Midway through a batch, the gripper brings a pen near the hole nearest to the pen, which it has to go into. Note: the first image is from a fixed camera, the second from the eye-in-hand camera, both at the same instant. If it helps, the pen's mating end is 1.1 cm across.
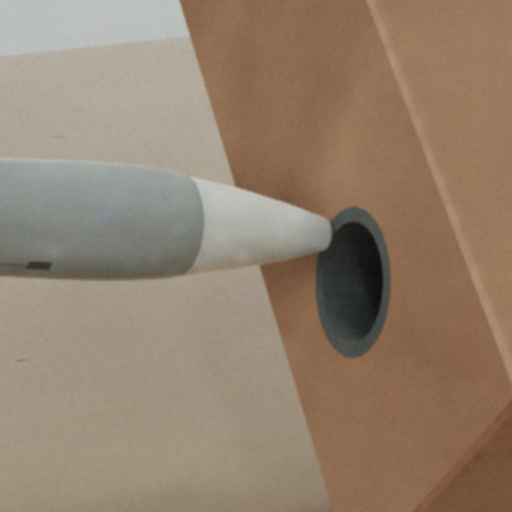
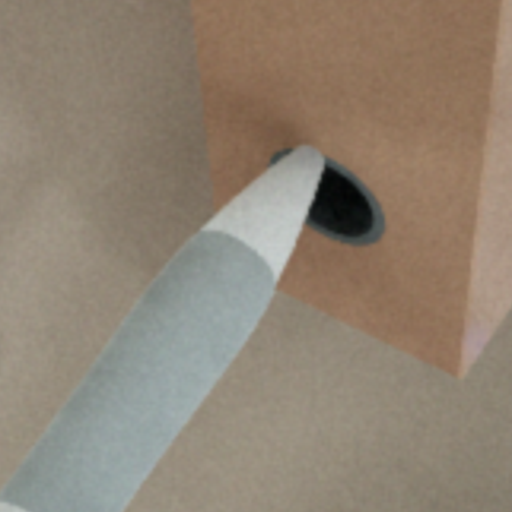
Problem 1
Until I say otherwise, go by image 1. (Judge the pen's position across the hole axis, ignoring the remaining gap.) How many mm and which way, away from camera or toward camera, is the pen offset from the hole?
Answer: 5.2 mm away from the camera.
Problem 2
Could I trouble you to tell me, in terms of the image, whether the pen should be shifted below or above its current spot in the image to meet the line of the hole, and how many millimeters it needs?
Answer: Below, 4.6 mm
